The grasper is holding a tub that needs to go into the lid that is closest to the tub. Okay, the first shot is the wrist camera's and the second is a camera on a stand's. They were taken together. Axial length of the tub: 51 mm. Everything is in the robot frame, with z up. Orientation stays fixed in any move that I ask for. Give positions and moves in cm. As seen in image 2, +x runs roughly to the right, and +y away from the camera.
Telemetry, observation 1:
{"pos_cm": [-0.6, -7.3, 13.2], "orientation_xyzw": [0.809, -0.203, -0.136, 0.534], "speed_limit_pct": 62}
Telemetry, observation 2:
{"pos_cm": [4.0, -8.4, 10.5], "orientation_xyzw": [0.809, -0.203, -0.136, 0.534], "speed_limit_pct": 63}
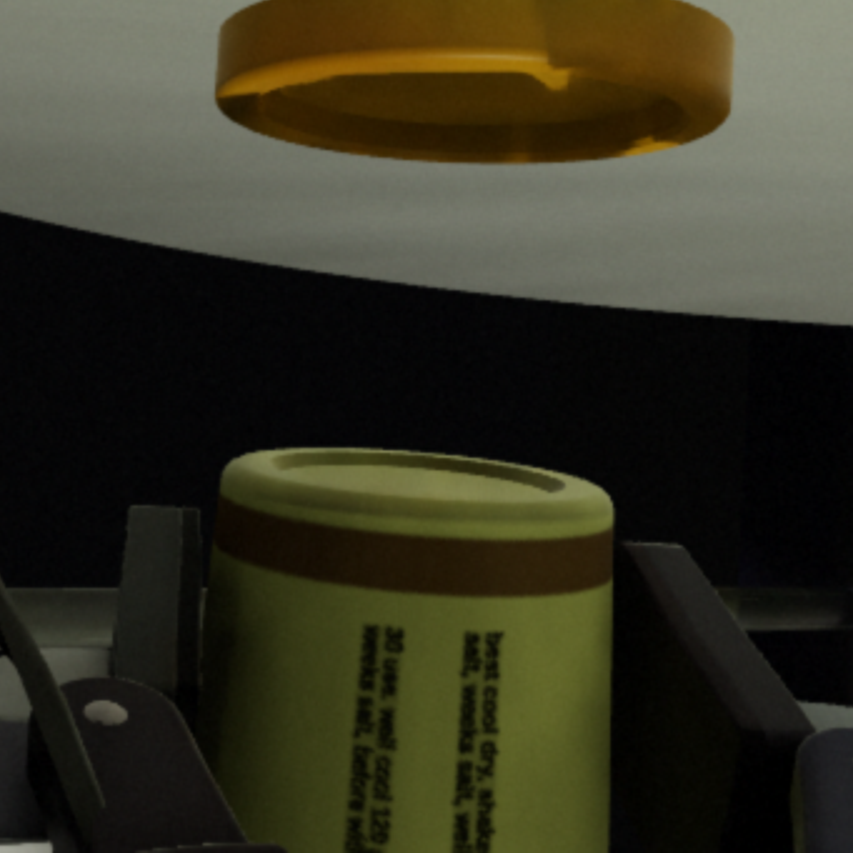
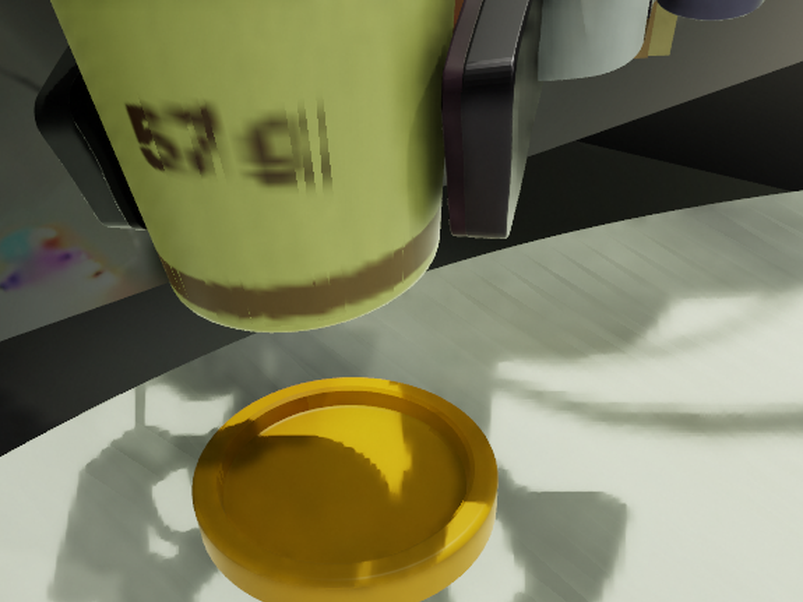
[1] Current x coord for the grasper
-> 4.0 cm

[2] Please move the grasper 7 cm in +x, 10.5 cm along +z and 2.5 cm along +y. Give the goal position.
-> [11.0, -5.9, 21.0]

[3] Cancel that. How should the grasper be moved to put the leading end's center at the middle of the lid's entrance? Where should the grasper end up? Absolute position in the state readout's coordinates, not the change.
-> [4.2, -8.8, 6.9]
